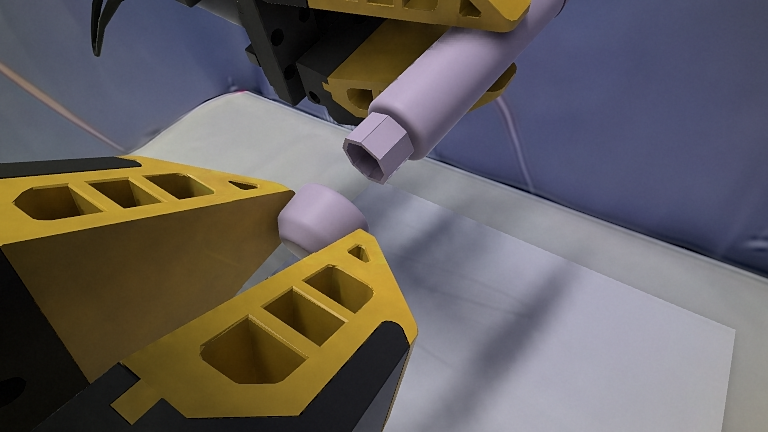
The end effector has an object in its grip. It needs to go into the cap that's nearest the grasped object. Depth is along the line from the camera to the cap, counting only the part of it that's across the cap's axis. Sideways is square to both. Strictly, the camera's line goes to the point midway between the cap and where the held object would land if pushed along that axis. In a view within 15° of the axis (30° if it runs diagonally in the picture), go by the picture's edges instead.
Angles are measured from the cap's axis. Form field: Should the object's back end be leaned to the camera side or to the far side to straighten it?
The back end should be leaned 4° to the far side.

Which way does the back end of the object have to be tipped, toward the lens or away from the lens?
Away from the lens

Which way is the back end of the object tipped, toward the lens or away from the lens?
Toward the lens

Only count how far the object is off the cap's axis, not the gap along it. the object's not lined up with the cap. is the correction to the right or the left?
to the right

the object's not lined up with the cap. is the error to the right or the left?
to the left

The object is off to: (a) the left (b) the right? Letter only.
a

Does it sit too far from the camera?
No.

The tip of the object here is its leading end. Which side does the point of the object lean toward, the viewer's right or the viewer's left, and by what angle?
The viewer's left, 6°
